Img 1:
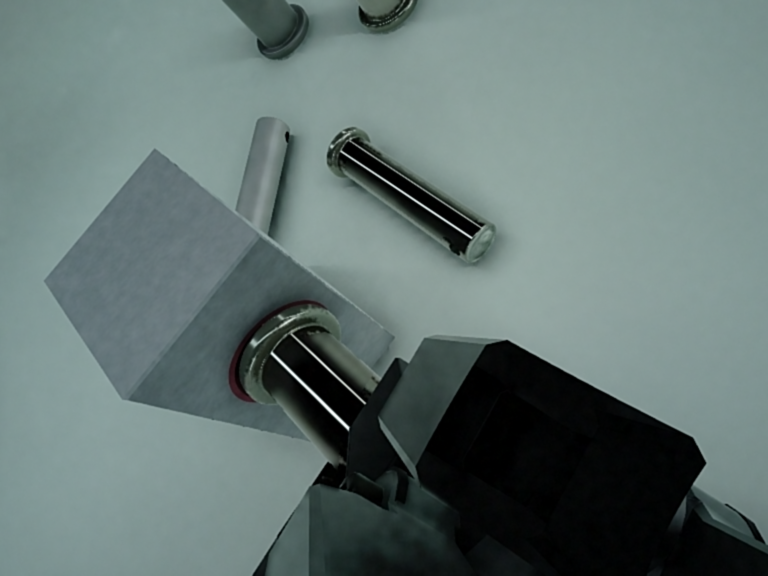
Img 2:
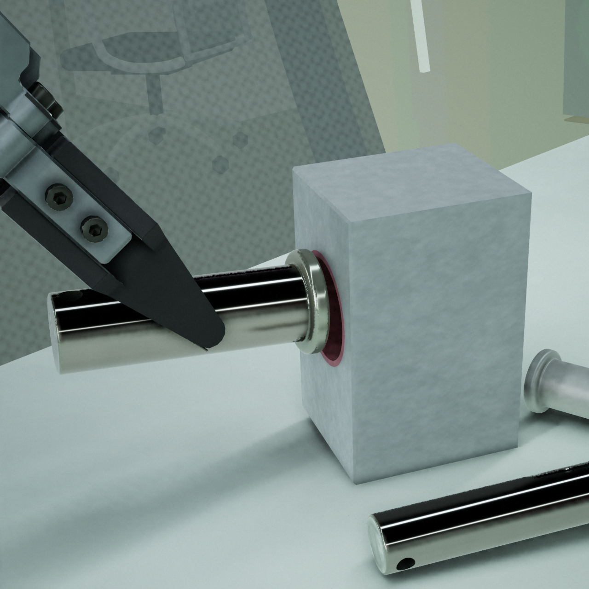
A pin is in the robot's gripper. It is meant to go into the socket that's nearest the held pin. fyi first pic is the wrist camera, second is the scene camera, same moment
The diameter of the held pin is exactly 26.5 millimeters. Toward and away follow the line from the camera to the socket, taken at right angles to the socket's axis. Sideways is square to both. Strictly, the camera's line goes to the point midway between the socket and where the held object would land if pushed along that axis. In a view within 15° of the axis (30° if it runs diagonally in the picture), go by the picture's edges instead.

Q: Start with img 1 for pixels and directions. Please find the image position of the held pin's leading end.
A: (288, 350)
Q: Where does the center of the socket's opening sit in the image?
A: (283, 352)
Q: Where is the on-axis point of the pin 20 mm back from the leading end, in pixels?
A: (339, 401)
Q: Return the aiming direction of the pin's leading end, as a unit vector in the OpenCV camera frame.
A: [-0.66, -0.49, 0.58]
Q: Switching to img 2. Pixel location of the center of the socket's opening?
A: (323, 308)
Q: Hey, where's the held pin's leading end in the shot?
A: (313, 300)
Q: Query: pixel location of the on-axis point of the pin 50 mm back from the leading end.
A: (115, 326)
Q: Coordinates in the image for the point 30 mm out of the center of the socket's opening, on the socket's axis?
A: (210, 329)
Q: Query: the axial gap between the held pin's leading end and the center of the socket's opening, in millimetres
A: 3.3 mm
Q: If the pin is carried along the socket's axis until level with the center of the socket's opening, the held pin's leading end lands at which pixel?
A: (325, 298)
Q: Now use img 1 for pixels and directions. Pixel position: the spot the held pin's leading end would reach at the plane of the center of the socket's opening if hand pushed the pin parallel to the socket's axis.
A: (280, 342)
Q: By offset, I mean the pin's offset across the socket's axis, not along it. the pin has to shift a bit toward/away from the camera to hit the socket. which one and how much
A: away, 4.1 mm
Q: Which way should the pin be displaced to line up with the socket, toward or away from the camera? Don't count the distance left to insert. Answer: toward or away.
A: away
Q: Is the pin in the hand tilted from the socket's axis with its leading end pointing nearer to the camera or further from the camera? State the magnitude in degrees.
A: Further, 3°
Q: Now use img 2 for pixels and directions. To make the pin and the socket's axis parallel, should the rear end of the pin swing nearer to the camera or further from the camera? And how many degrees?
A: Further, 1°
